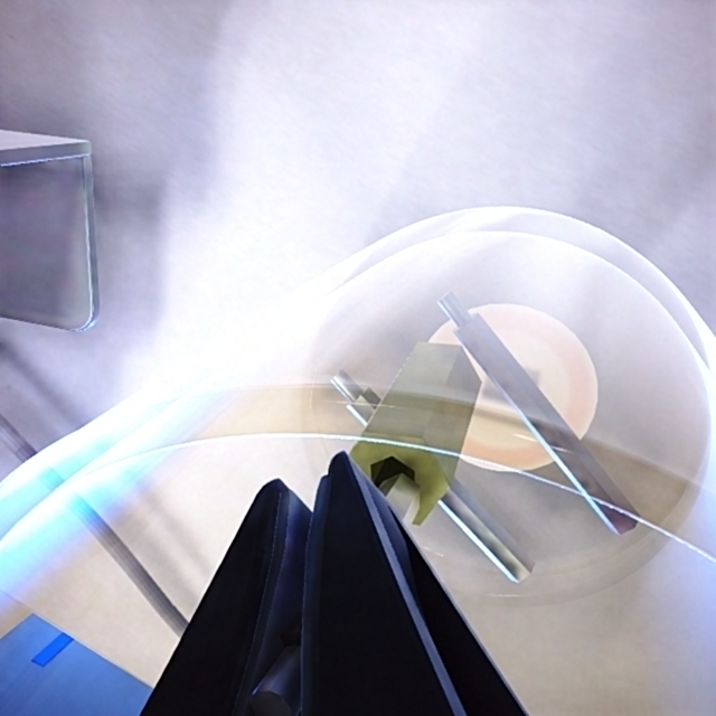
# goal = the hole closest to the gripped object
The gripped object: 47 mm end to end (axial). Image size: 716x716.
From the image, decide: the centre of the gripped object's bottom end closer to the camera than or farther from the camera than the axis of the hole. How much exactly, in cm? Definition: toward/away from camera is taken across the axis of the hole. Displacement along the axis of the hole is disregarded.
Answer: 0.07 cm farther
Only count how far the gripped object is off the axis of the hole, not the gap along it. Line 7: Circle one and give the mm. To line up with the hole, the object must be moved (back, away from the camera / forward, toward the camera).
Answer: Forward, toward the camera, 0.7 mm
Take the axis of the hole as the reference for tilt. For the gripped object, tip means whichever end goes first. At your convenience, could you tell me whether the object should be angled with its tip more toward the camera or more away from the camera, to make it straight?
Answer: Toward
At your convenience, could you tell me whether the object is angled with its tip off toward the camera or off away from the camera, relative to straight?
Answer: Away
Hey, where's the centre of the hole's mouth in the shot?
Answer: (392, 479)
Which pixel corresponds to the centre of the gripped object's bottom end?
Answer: (401, 494)
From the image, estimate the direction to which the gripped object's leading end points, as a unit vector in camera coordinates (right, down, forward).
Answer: [0.23, -0.09, 0.97]
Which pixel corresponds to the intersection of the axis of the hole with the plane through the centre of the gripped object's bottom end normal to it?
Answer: (390, 484)
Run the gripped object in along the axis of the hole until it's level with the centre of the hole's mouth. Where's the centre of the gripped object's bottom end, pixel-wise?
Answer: (403, 489)
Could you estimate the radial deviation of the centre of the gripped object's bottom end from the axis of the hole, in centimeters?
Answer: 0.19
